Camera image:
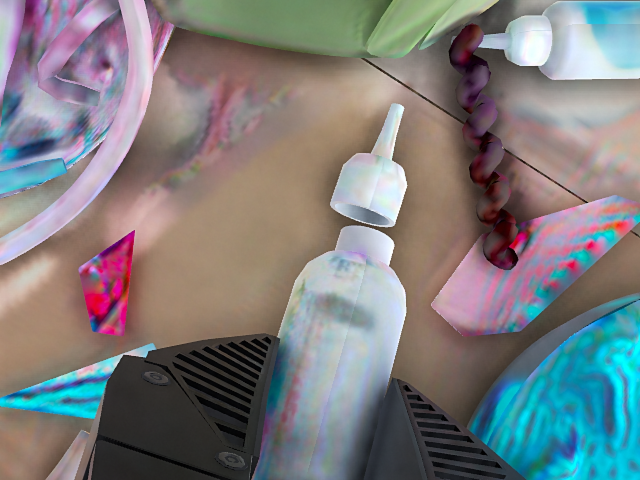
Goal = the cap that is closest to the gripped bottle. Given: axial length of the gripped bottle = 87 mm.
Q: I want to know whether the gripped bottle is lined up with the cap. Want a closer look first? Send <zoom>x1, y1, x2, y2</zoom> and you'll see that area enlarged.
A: <zoom>230, 150, 530, 450</zoom>
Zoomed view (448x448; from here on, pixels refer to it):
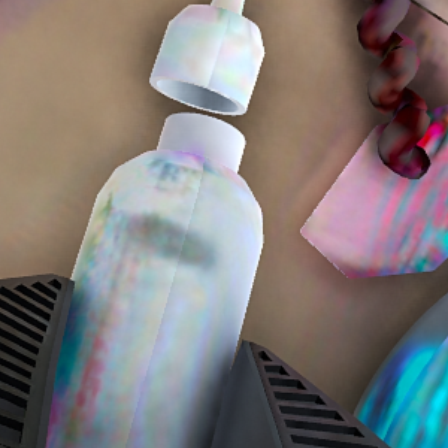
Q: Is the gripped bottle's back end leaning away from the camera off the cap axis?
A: no
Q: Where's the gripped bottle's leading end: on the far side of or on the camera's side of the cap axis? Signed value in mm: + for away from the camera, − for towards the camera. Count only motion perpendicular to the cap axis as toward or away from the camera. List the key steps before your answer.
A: Leading end at [204, 132], cap at [197, 96]
Gap along the axis ≈ 8.0 mm
Pushed straight in, it lands at [217, 93]
Its miss has a component of 9.2 px towards the camera
Scale that way ≈ 1.24 px/mm
Offset = 9.2 / 1.24 = 7.4 mm
Answer: -7.4
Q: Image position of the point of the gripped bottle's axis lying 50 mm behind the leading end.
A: [129, 393]
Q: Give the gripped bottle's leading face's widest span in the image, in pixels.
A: 83 px
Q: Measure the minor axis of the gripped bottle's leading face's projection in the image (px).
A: 33 px
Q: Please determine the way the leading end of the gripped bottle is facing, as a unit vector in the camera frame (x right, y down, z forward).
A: [0.28, -0.88, 0.38]
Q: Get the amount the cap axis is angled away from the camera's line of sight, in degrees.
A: 77°
